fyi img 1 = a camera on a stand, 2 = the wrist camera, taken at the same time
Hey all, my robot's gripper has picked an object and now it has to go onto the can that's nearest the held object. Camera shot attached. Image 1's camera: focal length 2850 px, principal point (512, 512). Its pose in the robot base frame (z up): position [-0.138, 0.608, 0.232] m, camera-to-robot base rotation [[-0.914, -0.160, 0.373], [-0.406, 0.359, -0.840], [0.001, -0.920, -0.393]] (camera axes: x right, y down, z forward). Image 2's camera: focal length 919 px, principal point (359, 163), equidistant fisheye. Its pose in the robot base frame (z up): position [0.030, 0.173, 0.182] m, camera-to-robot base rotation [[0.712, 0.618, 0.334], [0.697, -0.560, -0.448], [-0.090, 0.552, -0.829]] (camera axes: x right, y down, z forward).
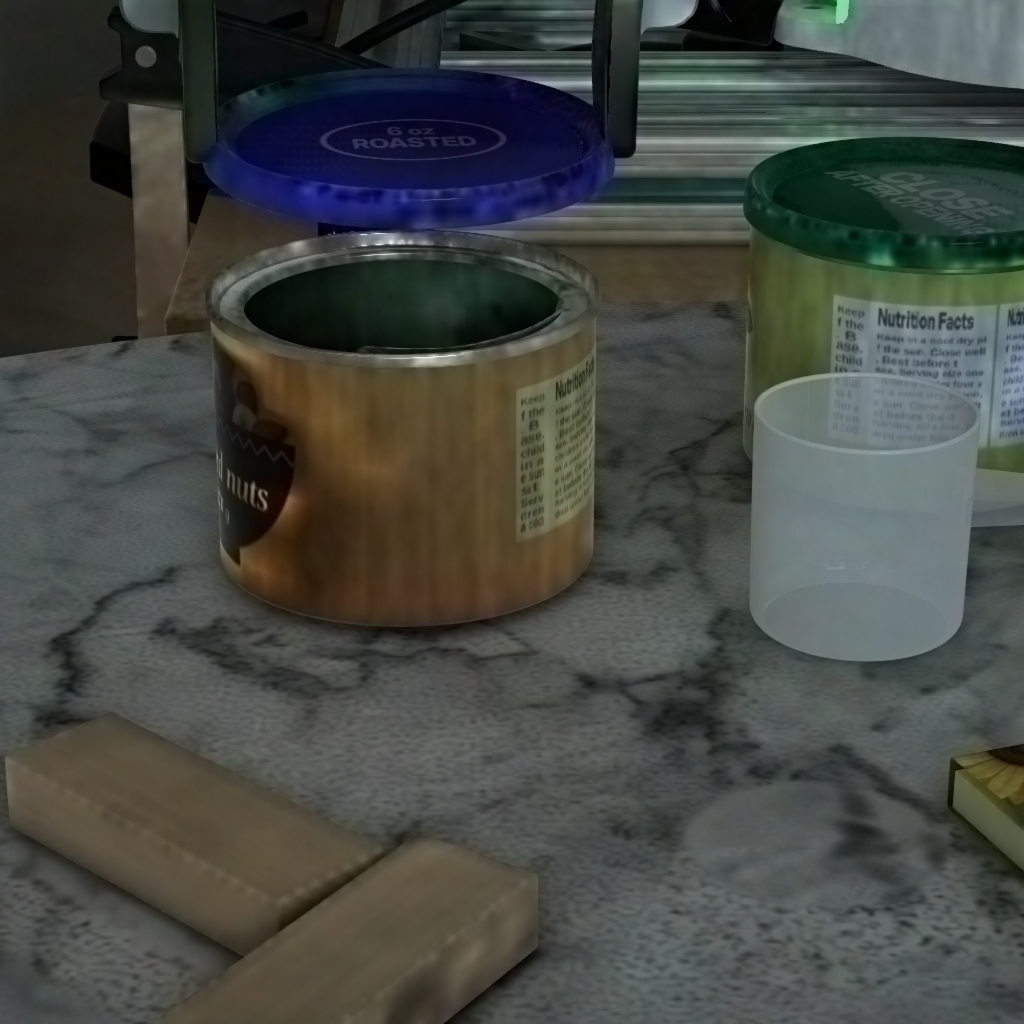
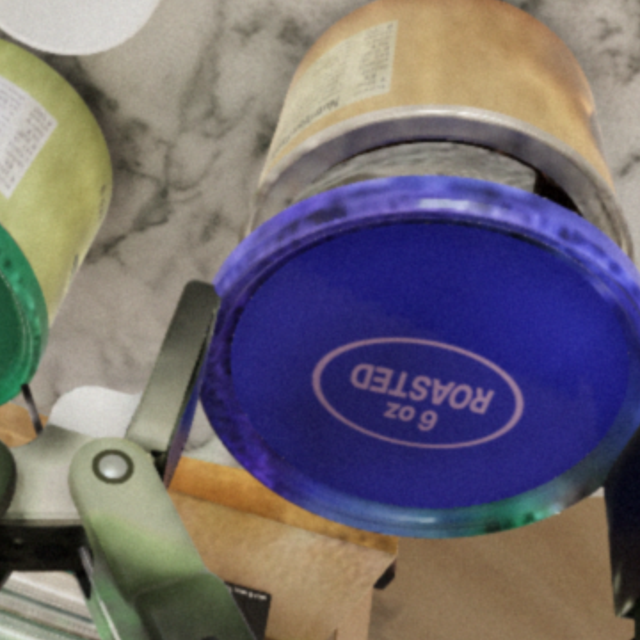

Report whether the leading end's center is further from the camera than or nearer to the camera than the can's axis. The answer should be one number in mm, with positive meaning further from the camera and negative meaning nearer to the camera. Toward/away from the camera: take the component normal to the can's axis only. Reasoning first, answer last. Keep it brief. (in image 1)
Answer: Image 1: leading end at (409, 160), can at (403, 288)
Image 2: leading end at (429, 372), can at (434, 285)
Let g be the gap along the axis, d the offset away from image 1's camera, and s the offset to the right in image 1
s ≈ 1.7 mm
In image 1 it looks 26.8 mm out along the axis: 0.95 g + 0.32 d = 26.8
In image 2 it looks 16.2 mm out along the axis: 0.66 g + 0.71 d - 0.25 s = 16.2
Solving: g = 29.6 mm, d = -4.1 mm
Final answer: -4.1
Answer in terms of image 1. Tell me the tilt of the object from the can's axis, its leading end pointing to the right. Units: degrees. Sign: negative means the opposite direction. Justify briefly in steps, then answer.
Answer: Leading end at (409, 160)
10 mm back along its center line: (409, 115)
If it were straight, that would be at (408, 114)
The difference has a component of 0.9 px to the right
At about 4.78 px/mm, that's 0.9 / 4.78 = 0.2 mm
Its back end leans asin(0.2 / 10) = 1° that way, so its leading end points to the left
Final answer: -1
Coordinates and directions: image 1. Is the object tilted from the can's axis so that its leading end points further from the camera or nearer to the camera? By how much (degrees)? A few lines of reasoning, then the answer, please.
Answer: If it were straight, the object would be seen about 74° from end-on
It's seen about 72° from end-on
Its back end leans 74 - 72 = 2° nearer to the camera, so its leading end points further from the camera
Final answer: 2° further
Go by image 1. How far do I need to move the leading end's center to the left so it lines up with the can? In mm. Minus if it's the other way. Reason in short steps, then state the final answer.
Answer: Leading end at (409, 160), can at (403, 288)
Gap along the axis ≈ 29.6 mm
Pushed straight on, it lands at (411, 293)
Its miss has a component of 8.0 px to the right
Scale that way ≈ 4.64 px/mm
Offset = 8.0 / 4.64 = 1.7 mm
Final answer: 1.7
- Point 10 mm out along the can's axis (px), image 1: (402, 243)
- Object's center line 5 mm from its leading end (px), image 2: (428, 391)
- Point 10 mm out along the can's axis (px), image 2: (433, 317)
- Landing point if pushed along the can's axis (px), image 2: (433, 270)
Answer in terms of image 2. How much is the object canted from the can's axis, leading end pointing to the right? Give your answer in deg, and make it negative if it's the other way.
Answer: 0
